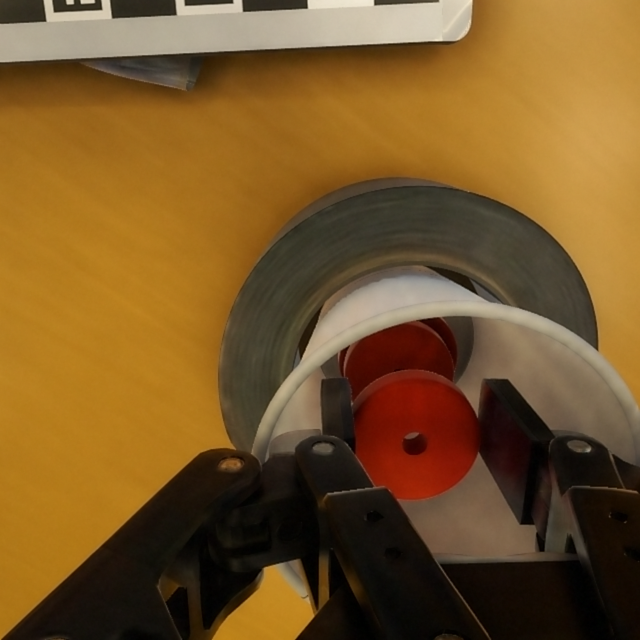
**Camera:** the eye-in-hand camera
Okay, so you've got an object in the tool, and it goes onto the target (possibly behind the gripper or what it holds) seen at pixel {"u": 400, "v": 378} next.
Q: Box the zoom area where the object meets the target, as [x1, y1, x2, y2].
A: [260, 310, 530, 580]
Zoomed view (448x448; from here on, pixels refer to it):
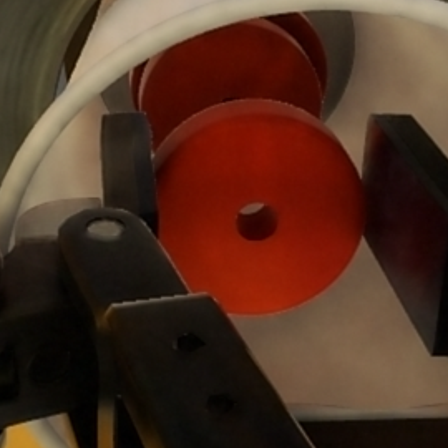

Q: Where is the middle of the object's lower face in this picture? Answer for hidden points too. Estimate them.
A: (247, 195)

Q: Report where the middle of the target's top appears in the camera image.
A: (232, 112)

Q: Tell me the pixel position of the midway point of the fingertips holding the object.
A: (251, 163)

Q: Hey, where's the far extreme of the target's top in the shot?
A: (257, 190)

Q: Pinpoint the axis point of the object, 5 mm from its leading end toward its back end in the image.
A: (251, 208)

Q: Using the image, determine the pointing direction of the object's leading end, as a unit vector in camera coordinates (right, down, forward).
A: [-0.02, -0.28, 0.96]

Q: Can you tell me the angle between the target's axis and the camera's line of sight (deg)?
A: 25

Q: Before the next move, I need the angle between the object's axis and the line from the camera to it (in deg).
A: 28

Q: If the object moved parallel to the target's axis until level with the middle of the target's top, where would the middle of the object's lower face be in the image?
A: (225, 125)

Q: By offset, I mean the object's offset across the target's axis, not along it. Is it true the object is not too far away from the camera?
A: No

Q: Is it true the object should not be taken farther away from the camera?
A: Yes

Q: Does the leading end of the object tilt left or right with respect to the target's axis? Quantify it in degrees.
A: 1 deg left
